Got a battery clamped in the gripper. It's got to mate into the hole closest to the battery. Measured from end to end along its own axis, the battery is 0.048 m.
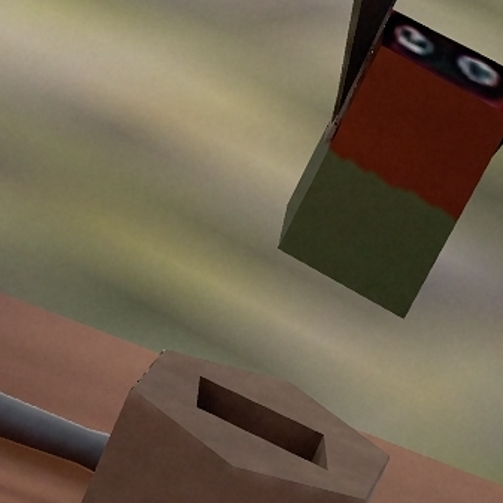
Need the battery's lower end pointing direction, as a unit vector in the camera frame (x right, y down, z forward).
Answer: [-0.35, 0.77, 0.54]

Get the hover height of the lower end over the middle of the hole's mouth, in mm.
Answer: 35 mm

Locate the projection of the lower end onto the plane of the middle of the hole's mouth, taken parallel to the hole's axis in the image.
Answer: (271, 424)

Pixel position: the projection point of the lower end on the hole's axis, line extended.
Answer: (335, 258)

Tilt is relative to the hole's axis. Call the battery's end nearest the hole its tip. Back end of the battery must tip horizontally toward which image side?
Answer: Left

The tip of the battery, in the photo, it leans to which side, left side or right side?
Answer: left

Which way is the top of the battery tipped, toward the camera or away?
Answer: toward

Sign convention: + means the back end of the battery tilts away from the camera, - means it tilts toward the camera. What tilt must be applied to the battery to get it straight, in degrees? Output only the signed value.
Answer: +15

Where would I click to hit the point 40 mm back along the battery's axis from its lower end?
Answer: (432, 93)

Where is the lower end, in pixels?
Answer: (344, 261)

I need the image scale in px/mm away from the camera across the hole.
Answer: 1.8

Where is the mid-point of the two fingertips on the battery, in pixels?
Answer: (395, 166)

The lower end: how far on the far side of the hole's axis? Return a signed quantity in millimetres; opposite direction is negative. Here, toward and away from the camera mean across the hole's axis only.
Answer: 1

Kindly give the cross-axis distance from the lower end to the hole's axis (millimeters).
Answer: 2 mm
